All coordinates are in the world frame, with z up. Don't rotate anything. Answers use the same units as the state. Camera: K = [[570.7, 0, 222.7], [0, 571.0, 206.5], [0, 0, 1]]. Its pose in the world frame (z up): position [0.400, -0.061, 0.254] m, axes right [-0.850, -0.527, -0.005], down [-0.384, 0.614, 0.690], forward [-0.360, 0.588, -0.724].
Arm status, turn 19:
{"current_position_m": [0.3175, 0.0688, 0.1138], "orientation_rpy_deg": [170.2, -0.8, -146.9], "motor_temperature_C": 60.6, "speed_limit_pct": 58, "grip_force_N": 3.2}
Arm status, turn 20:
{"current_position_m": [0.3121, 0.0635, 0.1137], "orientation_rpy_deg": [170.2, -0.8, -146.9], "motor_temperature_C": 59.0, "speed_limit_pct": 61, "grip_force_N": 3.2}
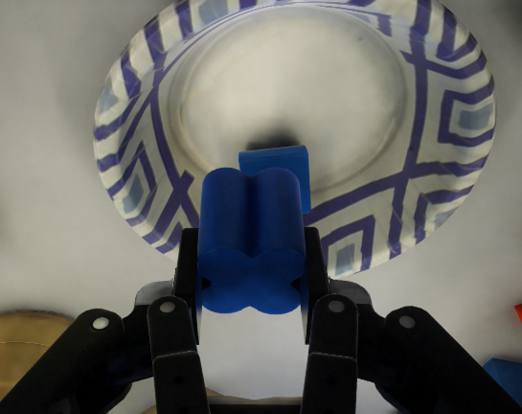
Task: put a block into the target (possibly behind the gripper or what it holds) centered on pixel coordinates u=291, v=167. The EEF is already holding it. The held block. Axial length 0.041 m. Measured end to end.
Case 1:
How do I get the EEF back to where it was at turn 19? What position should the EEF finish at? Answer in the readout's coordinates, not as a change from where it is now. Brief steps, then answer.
Now at [0.3121, 0.0635, 0.1137]
Move by [0.0054, 0.0053, 0.0001]
x: 0.3121 + 0.0054 = 0.3175
y: 0.0635 + 0.0053 = 0.0688
z: 0.1137 + 0.0001 = 0.1138
=> [0.3175, 0.0688, 0.1138]
